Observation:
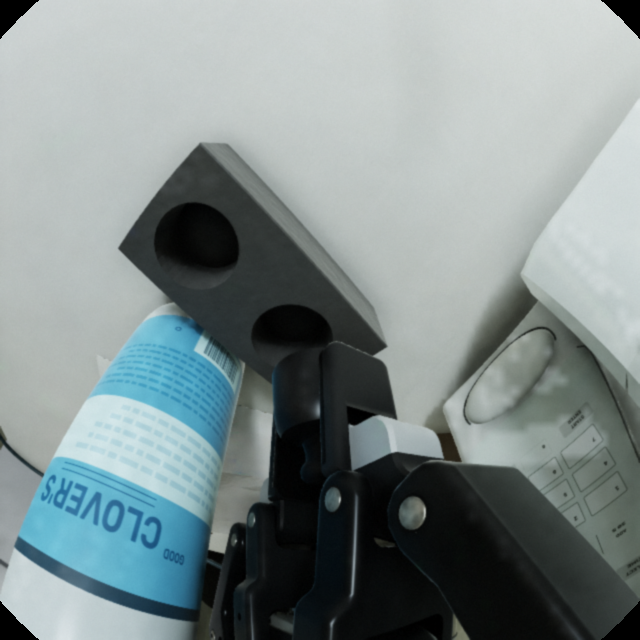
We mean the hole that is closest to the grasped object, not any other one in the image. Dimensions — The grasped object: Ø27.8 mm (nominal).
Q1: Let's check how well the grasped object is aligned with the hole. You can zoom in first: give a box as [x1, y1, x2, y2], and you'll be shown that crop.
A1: [180, 260, 410, 490]
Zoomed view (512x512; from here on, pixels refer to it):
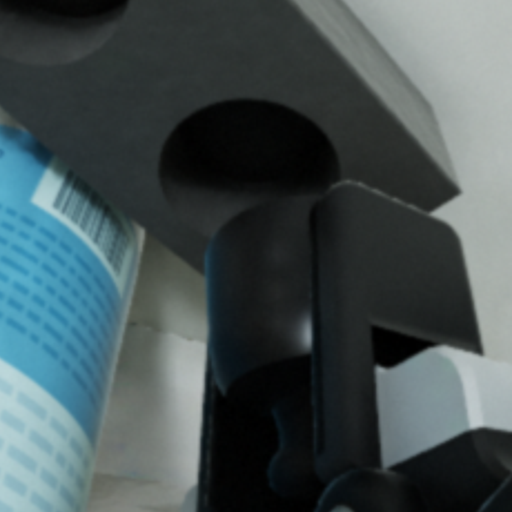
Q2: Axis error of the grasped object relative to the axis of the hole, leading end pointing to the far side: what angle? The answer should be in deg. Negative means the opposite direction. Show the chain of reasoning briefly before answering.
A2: If it were straight, the grasped object would be seen about 43° from end-on
It's seen about 58° from end-on
Its tail end leans 58 - 43 = 15° to the far side, so its leading end points to the near side
So: -15
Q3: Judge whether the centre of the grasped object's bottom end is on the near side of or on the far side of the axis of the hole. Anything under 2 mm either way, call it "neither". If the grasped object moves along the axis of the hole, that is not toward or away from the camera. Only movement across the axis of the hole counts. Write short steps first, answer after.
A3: Leading end at x=297, y=247, hole at x=249, y=178
Gap along the axis ≈ 21.7 mm
Pushed straight in, it lands at x=296, y=163
Its miss has a component of 17.0 px to the near side
Scale that way ≈ 4.59 px/mm
Offset = 17.0 / 4.59 = 3.7 mm
So: near side
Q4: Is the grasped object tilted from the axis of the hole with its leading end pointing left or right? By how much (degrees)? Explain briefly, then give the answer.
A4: Leading end at x=297, y=247
10 mm back along its center line: x=306, y=307
If it were straight, that would be at x=298, y=296
The difference has a component of 9.1 px right
At about 7.22 px/mm, that's 9.1 / 7.22 = 1.3 mm
Its tail end leans asin(1.3 / 10) = 7° that way, so its leading end points left
So: left, 7°
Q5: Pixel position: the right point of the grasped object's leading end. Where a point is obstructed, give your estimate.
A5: x=387, y=240
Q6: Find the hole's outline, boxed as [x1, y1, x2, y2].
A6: [158, 99, 339, 246]
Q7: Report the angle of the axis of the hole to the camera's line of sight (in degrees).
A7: 37°
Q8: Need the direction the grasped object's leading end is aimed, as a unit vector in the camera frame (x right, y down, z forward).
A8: [-0.13, -0.73, 0.67]
